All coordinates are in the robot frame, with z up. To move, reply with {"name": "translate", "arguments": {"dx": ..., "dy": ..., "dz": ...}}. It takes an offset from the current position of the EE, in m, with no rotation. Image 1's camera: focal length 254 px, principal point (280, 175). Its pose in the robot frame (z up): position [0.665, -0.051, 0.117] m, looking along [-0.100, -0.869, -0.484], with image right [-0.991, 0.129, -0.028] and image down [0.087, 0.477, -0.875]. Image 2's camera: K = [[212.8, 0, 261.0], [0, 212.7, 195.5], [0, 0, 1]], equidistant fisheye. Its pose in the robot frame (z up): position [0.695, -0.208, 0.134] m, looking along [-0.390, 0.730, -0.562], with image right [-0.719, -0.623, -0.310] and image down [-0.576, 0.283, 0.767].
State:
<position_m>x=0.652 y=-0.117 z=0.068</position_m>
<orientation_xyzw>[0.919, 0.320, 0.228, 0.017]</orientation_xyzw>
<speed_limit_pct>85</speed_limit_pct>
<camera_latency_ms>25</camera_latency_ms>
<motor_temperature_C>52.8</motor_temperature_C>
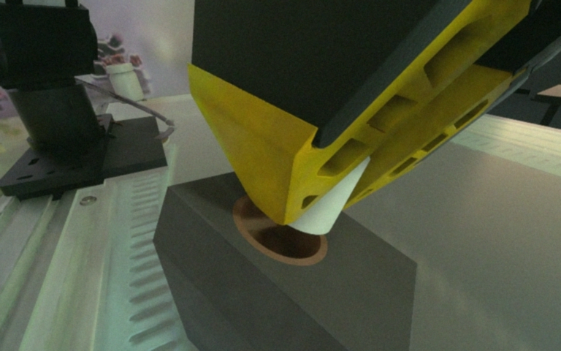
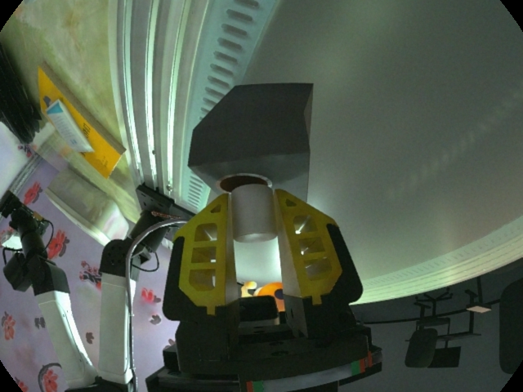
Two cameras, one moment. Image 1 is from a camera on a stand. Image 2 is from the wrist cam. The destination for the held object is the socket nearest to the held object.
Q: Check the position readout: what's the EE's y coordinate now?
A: -0.117 m
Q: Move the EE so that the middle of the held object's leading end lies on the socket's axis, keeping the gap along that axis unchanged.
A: {"name": "translate", "arguments": {"dx": 0.003, "dy": 0.003, "dz": 0.002}}
